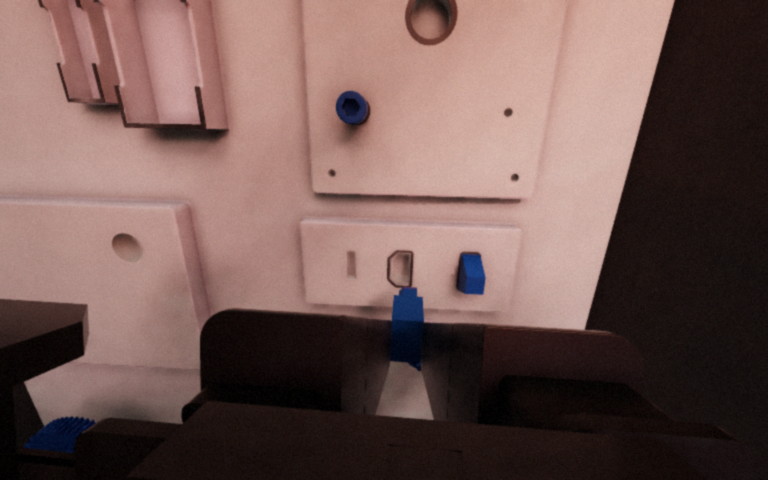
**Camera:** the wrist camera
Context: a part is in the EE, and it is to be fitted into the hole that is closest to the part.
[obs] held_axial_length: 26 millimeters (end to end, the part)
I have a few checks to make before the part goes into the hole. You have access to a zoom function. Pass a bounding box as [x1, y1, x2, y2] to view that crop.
[350, 220, 480, 350]
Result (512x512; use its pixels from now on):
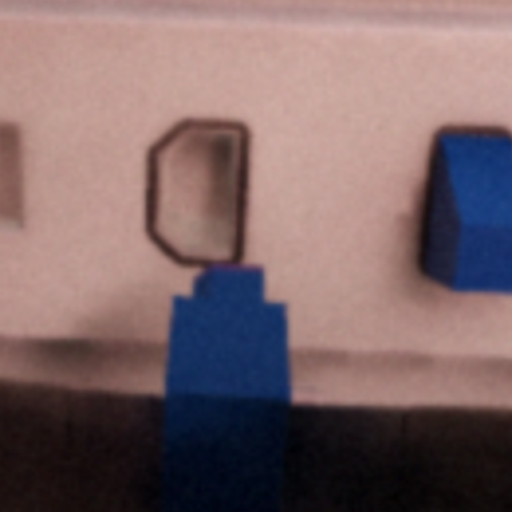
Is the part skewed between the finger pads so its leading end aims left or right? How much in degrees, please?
0 deg
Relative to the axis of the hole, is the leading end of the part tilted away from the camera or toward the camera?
toward
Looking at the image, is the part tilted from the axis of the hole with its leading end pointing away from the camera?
no
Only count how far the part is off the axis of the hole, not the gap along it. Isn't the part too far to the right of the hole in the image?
Yes
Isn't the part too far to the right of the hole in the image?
Yes
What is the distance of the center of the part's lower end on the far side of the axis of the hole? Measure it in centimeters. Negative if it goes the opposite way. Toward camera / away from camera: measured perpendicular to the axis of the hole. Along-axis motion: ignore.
0.4
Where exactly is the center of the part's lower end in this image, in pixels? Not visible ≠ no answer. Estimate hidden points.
(225, 323)
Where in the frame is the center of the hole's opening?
(196, 194)
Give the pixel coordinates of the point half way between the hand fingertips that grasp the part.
(228, 438)
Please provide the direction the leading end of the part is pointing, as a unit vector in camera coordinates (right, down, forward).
[0.08, -0.41, 0.91]
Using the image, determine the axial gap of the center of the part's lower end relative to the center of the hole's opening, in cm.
2.9 cm
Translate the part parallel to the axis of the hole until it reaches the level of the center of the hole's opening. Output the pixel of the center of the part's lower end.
(222, 218)
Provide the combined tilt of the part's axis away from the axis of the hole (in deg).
6 deg
